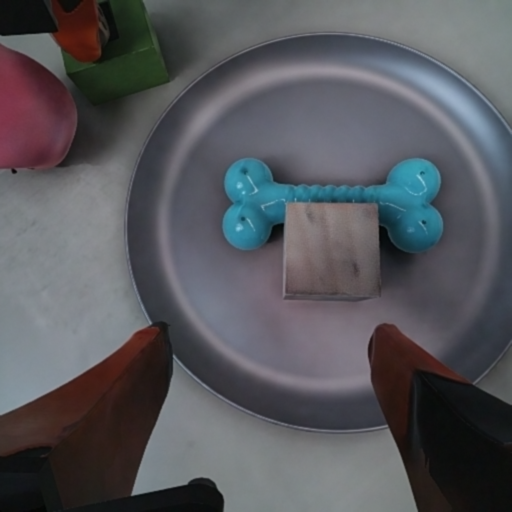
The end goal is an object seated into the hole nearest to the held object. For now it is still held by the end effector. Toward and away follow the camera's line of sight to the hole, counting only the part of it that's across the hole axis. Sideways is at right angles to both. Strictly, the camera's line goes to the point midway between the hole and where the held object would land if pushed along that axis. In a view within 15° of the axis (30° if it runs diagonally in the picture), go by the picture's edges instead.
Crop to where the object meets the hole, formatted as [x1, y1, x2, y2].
[20, 0, 170, 150]
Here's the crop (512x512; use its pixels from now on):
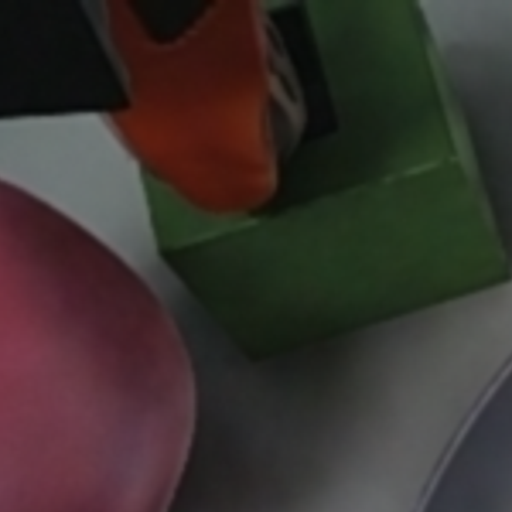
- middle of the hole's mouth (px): x=240, y=89
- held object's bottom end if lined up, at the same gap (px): x=231, y=75
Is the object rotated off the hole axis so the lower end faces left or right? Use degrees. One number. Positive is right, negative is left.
+7
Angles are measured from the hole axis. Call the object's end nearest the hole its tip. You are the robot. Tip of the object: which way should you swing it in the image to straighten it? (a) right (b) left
b
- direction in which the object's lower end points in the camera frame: [0.16, 0.13, 0.98]
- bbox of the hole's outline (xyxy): [150, 5, 332, 176]
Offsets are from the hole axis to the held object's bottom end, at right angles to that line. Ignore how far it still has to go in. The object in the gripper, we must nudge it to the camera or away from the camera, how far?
Away from the camera, 11 mm.
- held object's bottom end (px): x=237, y=125
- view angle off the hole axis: 50°
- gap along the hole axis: 3 mm
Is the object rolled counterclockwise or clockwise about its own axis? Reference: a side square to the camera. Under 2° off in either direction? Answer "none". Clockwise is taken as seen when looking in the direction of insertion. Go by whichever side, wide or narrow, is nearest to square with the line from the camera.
clockwise
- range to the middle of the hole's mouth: 29.5 cm
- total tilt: 7°
